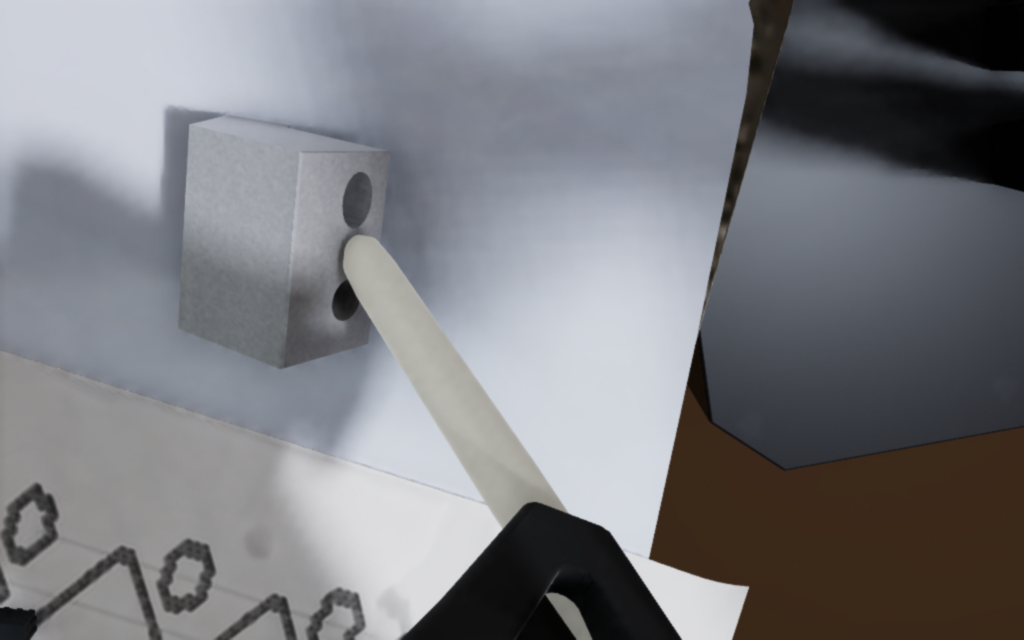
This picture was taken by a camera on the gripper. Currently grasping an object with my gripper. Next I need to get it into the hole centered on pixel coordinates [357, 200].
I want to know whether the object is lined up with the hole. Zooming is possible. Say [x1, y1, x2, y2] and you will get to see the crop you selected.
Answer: [270, 90, 610, 430]
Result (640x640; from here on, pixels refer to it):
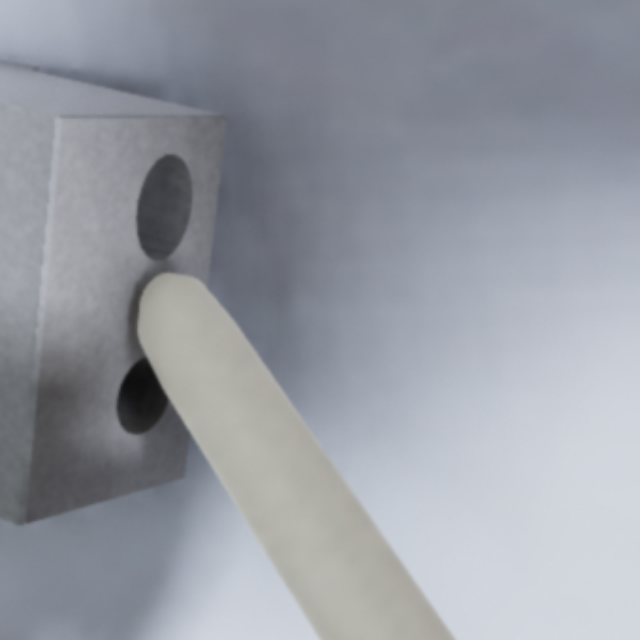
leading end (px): [160, 297]
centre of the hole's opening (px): [164, 207]
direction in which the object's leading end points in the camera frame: [-0.47, -0.59, 0.65]
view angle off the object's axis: 40 degrees
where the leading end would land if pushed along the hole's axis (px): [147, 293]
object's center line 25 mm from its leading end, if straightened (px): [330, 348]

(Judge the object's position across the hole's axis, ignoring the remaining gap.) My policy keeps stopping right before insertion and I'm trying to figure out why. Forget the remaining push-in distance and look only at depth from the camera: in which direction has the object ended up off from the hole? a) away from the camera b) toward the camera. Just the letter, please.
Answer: a

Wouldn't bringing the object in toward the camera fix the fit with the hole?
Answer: Yes

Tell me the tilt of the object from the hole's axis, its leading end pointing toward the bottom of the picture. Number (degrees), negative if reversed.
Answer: -24

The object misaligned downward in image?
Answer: Yes

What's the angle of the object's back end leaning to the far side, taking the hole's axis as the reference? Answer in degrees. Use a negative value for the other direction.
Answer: -21

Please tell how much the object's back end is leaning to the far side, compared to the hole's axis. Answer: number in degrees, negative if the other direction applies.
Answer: -21
